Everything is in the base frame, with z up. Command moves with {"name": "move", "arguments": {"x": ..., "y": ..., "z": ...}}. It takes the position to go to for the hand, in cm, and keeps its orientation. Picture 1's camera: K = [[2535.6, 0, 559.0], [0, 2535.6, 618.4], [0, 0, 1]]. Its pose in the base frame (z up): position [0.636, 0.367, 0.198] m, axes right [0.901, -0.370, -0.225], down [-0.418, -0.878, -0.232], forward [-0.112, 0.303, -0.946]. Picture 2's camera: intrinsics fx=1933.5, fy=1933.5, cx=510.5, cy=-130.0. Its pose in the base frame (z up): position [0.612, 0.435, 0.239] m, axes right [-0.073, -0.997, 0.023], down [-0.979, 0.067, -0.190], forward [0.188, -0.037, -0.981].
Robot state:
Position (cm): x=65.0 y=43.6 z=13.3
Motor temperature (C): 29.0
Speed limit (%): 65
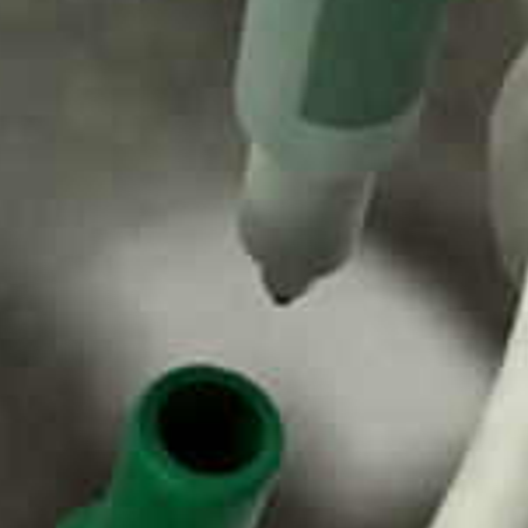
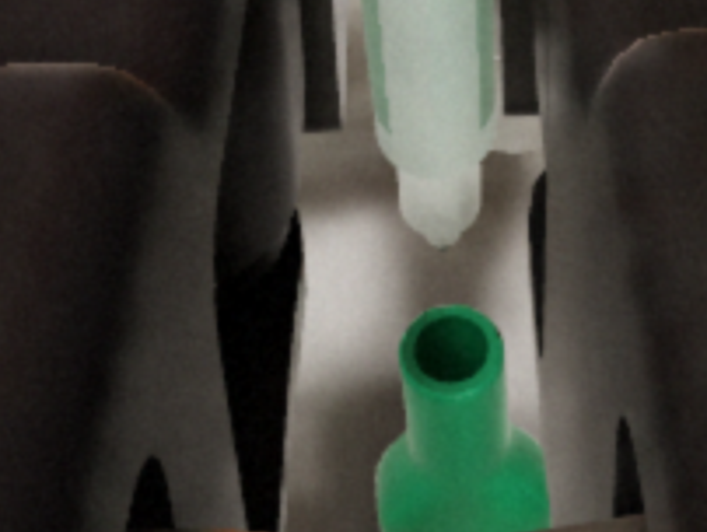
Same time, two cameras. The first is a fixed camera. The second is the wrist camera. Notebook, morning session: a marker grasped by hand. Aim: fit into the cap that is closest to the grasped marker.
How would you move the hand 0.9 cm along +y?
{"name": "move", "arguments": {"x": 65.0, "y": 44.5, "z": 13.3}}
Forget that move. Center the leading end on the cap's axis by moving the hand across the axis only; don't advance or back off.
{"name": "move", "arguments": {"x": 64.9, "y": 43.6, "z": 13.4}}
